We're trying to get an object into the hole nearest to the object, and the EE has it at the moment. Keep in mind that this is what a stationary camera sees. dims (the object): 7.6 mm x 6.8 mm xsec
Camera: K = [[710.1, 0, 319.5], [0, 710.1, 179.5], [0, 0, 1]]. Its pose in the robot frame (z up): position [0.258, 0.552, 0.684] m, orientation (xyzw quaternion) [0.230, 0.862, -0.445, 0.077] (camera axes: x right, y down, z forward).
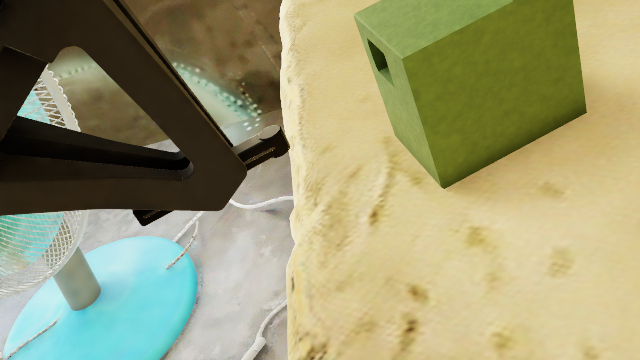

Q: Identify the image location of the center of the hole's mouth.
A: [380, 62]
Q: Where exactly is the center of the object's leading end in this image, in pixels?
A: [285, 134]
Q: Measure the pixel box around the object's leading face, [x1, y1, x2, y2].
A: [278, 122, 292, 148]
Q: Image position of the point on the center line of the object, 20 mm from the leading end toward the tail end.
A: [221, 168]
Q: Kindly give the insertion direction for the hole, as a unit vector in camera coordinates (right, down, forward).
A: [0.88, -0.47, 0.07]
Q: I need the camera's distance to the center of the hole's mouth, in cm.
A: 19.8 cm
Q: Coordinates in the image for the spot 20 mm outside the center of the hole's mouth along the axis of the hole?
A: [315, 95]
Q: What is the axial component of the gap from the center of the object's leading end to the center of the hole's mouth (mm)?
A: 32.0
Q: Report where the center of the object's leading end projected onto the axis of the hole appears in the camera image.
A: [276, 115]
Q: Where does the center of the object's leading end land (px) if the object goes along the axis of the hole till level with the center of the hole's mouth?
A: [385, 82]
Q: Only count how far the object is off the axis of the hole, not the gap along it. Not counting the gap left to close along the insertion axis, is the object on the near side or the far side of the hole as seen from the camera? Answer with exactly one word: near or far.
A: far
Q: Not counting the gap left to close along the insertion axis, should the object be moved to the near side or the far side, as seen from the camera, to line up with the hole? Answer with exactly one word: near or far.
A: near
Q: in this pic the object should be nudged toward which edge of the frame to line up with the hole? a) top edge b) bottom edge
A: a
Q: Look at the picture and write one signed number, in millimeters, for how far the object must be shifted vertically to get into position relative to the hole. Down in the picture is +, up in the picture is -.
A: -5.7 mm
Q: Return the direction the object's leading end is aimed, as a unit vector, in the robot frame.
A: [-1.00, -0.01, 0.01]
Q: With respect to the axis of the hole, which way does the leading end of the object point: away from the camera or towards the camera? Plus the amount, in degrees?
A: 0°
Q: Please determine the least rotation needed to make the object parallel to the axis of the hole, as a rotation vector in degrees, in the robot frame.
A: [0, -1, 0]
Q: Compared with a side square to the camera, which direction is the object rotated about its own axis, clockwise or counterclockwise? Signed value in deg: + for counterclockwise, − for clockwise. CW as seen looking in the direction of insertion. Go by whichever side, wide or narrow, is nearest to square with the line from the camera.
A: -27
